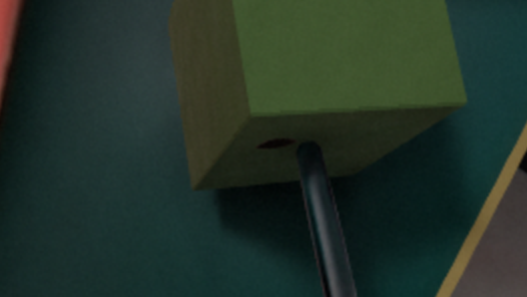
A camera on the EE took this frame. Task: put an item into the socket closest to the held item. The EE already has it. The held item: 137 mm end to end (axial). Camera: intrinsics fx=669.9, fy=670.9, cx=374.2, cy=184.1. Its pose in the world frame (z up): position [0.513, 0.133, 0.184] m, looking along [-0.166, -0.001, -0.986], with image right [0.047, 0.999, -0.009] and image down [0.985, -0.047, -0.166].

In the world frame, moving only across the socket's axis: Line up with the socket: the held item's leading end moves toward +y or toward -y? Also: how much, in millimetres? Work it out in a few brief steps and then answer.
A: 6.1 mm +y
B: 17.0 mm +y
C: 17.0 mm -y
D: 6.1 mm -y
Move to the right ≈ -6.3 mm, along [-0.14, 0.99, -0.09]
Move further from the camera ≈ -1.9 mm, along [0.01, -0.09, -1.00]
y: -6.3 × 0.99 + -1.9 × -0.09 = -6.1 mm
Answer: D
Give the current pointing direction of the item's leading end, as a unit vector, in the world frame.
[-0.98, -0.19, -0.07]
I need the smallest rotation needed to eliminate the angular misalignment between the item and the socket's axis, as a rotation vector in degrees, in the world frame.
[-1, 4, -3]
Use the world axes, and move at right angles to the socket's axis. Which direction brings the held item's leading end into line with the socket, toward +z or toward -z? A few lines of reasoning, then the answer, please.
Move to the right ≈ -6.3 mm, along [-0.14, 0.99, -0.09]
Move further from the camera ≈ -1.9 mm, along [0.01, -0.09, -1.00]
z: -6.3 × -0.09 + -1.9 × -1.0 = 2.5 mm
Answer: +z
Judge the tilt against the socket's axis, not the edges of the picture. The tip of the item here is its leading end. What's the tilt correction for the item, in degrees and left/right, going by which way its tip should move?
2° right
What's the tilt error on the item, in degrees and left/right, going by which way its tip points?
2° left
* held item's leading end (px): [307, 144]
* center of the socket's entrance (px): [276, 144]
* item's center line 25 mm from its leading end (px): [333, 260]
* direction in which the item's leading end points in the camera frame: [-0.23, -0.95, 0.23]
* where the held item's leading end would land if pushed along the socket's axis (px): [306, 141]
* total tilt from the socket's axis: 5°
